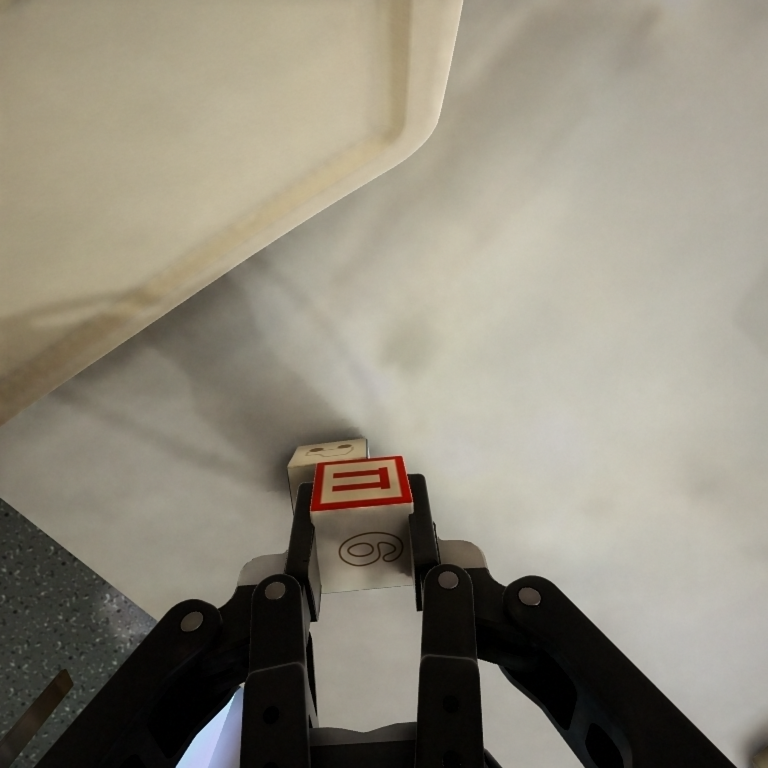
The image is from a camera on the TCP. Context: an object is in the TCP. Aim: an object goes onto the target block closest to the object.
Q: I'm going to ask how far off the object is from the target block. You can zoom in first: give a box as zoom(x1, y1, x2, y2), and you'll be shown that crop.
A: zoom(280, 370, 510, 600)
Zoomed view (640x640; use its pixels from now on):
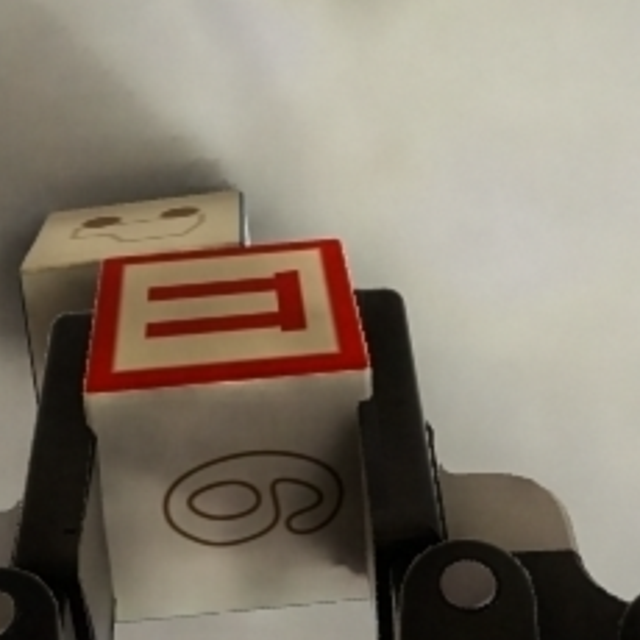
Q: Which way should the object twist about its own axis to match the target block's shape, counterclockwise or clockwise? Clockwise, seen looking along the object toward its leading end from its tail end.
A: counterclockwise
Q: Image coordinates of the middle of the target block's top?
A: (144, 365)
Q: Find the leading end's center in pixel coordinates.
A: (230, 350)
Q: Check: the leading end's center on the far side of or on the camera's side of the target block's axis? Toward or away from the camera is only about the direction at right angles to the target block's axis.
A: camera's side
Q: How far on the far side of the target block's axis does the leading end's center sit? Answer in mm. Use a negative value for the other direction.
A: -5
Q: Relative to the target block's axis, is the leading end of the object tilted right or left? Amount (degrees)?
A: left, 3°
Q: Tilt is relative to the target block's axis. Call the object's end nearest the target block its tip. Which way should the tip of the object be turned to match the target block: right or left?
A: Right
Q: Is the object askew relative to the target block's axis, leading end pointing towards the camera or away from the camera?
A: towards
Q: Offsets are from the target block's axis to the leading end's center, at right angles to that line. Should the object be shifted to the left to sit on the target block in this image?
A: Yes
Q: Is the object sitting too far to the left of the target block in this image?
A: No
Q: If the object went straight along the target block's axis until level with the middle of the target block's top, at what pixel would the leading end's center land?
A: (230, 334)
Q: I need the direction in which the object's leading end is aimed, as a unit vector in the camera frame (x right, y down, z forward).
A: [-0.07, -0.31, 0.95]
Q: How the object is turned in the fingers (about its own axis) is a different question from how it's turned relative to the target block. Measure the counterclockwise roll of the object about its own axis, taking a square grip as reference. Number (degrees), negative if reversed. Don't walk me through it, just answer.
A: 0
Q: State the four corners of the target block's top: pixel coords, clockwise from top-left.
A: (14, 269), (245, 240), (272, 459), (46, 488)
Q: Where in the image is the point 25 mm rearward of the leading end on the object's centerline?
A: (236, 471)
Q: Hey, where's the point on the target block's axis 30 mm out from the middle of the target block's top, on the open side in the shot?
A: (126, 466)
